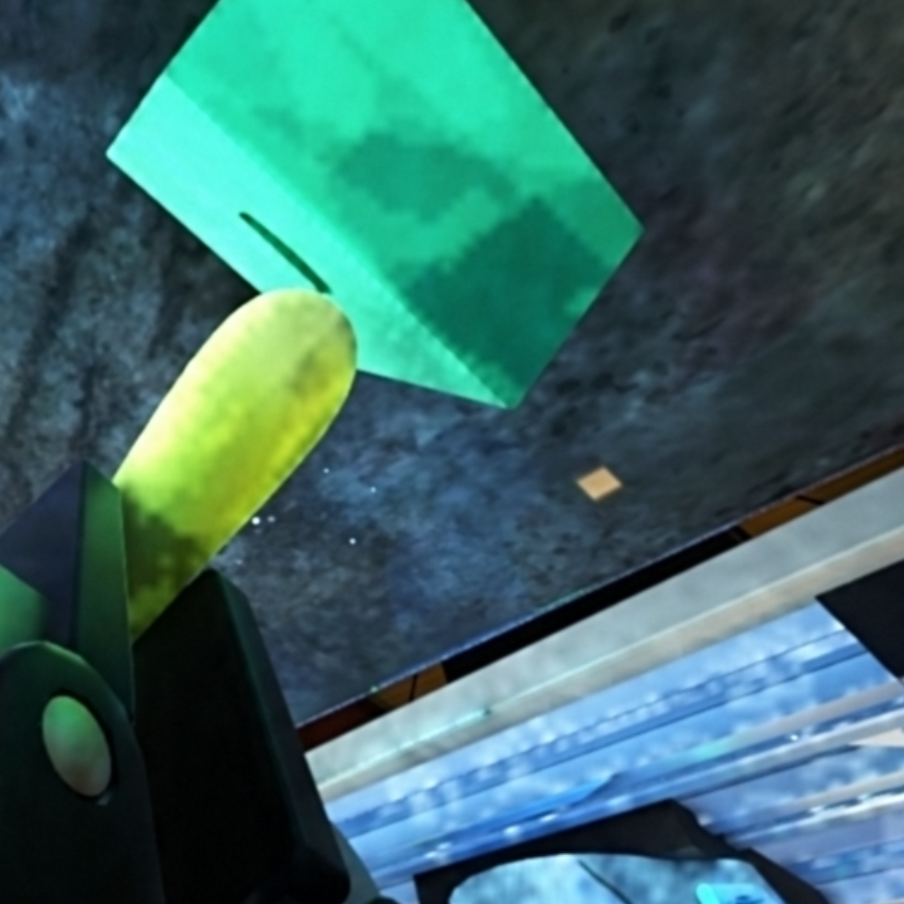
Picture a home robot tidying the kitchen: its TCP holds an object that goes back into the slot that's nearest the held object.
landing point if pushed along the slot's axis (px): [365, 262]
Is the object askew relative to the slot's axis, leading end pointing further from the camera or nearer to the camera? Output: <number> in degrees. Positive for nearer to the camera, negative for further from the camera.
-6
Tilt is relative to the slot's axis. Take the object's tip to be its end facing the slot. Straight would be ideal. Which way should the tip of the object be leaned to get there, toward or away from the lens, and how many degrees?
Toward the lens, 6°
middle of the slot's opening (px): [288, 254]
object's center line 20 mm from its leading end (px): [251, 416]
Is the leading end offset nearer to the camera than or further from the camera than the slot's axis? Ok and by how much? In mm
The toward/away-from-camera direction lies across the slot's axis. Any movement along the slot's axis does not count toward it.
17.2 mm nearer
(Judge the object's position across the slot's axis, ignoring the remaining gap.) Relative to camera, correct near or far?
Far
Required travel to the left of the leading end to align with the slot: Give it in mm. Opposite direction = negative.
10.4
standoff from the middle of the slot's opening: 8.1 mm
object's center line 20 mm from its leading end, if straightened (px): [249, 416]
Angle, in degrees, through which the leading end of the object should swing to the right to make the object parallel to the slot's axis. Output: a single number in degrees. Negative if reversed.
0
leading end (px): [332, 306]
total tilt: 6 deg
